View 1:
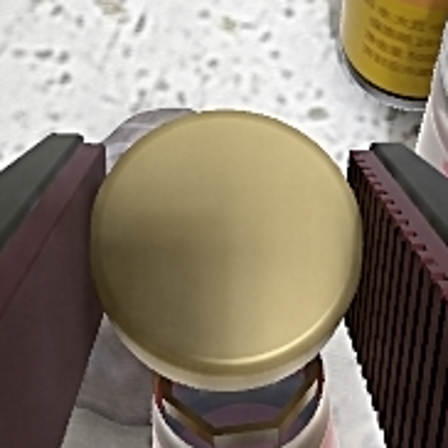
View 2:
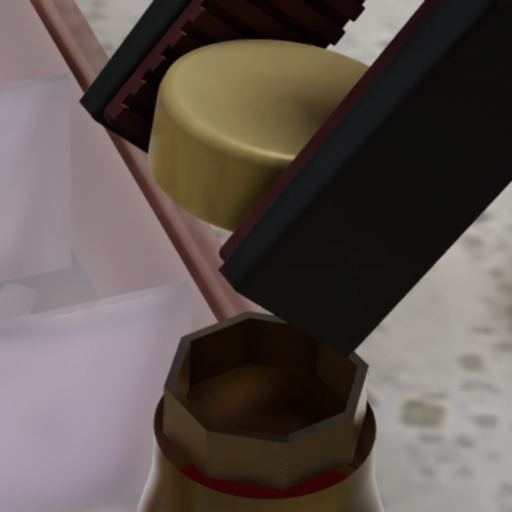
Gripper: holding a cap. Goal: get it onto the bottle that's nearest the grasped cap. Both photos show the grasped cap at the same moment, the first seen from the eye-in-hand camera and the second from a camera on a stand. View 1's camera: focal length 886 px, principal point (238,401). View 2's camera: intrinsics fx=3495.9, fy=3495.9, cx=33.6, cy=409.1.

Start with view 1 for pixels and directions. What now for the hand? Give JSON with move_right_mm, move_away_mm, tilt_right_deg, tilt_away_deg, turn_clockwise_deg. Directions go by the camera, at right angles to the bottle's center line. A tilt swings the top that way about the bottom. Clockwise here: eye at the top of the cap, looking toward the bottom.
{"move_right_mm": 0.3, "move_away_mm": -0.1, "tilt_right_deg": -3, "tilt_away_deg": 10, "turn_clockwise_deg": 0}
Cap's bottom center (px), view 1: (225,266)
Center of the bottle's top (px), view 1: (236,357)
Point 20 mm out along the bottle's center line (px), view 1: (231,309)
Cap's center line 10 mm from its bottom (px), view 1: (226,241)
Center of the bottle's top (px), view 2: (266,375)
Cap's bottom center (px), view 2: (275,177)
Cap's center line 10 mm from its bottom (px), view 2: (286,110)
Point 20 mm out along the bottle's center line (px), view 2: (271,259)
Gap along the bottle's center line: 33.7 mm
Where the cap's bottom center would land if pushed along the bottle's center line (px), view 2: (267,377)
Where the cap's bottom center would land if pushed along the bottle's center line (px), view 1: (234,357)
